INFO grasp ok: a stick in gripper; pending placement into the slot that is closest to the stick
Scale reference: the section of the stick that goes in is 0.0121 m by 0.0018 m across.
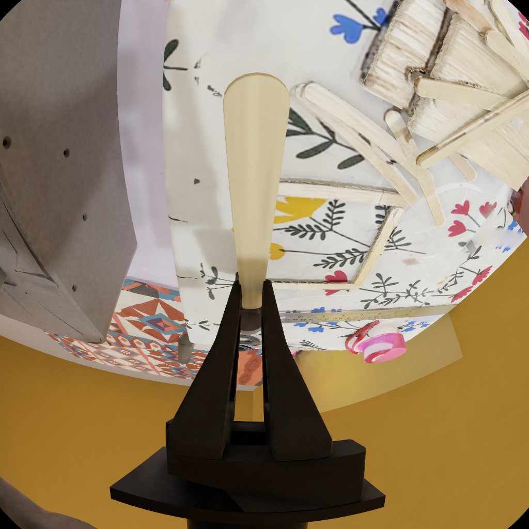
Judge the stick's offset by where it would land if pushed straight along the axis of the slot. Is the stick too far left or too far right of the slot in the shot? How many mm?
Right, 2.5 mm
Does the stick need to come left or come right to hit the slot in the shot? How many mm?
Left, 2.5 mm
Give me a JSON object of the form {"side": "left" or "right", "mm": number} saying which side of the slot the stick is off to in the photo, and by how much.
{"side": "right", "mm": 2.5}
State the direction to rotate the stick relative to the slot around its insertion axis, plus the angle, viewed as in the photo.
clockwise, 7°
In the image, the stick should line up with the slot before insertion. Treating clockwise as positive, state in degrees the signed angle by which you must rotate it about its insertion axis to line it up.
+7°
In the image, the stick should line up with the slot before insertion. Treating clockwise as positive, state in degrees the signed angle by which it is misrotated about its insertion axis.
-7°
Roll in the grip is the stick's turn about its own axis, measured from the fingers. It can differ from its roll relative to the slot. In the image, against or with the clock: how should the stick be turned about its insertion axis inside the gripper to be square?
with the clock
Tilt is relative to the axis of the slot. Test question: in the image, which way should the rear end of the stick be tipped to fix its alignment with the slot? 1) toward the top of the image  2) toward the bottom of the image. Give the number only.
2
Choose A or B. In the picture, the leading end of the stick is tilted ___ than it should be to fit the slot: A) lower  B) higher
A
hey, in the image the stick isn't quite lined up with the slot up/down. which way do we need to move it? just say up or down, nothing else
down
